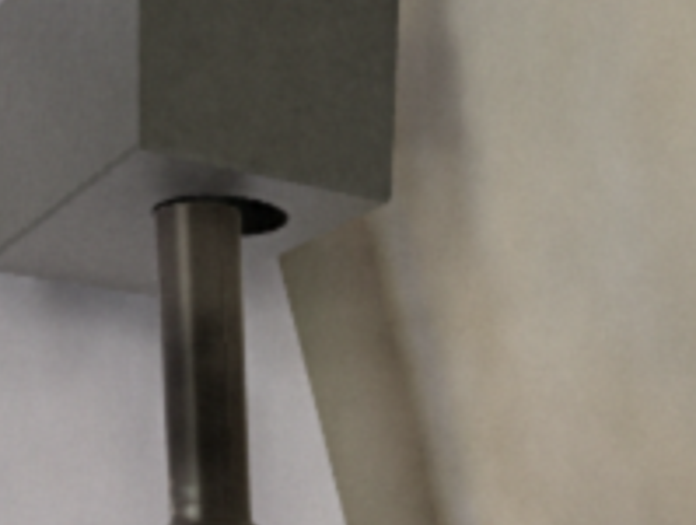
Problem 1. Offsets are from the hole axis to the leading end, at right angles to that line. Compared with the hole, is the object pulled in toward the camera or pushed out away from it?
Pulled in
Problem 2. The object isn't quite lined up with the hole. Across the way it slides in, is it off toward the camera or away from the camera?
toward
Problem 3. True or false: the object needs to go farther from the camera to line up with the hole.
True
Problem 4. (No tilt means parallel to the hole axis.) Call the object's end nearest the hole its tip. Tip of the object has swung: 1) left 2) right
1
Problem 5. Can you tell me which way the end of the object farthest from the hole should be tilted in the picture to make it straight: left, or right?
Left
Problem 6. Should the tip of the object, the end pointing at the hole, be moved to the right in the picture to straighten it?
Yes
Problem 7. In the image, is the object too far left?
Yes
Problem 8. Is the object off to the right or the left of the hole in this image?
The left
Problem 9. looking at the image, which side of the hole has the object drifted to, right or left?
left
